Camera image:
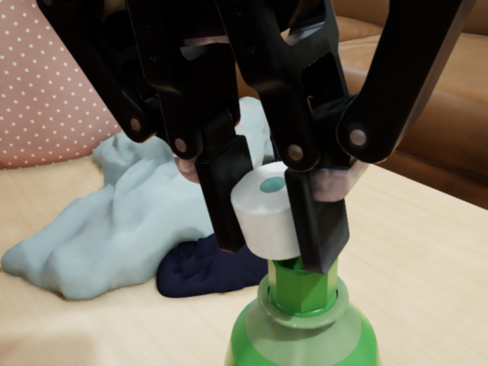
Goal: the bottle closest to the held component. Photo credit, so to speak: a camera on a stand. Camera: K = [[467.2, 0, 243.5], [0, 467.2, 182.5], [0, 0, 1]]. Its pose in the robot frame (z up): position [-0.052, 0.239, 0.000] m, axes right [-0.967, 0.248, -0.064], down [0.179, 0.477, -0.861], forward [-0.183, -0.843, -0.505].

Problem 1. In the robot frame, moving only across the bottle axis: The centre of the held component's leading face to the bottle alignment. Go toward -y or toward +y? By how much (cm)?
+y, 0.58 cm
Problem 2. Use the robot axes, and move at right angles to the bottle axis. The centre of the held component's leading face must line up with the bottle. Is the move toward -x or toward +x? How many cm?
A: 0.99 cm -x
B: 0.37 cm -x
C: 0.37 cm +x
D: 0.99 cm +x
B
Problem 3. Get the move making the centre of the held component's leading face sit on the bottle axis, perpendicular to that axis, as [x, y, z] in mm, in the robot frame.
[-3.7, 5.8, 0.0]
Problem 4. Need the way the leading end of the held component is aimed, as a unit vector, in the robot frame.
[-0.22, 0.02, -0.98]
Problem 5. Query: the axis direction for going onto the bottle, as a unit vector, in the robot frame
[0.00, 0.00, -1.00]
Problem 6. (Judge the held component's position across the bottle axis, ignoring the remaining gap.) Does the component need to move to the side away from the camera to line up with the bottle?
No
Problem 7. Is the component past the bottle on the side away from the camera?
Yes
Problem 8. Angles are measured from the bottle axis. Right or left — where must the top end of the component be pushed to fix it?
It must be pushed to the right.
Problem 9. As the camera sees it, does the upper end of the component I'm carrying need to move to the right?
Yes
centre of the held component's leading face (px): (286, 231)
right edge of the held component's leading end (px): (329, 224)
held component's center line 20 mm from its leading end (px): (273, 186)
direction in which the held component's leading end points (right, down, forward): [0.28, 0.81, 0.52]
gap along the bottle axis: 0.59 cm
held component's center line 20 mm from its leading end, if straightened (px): (285, 183)
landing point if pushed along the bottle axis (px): (287, 244)
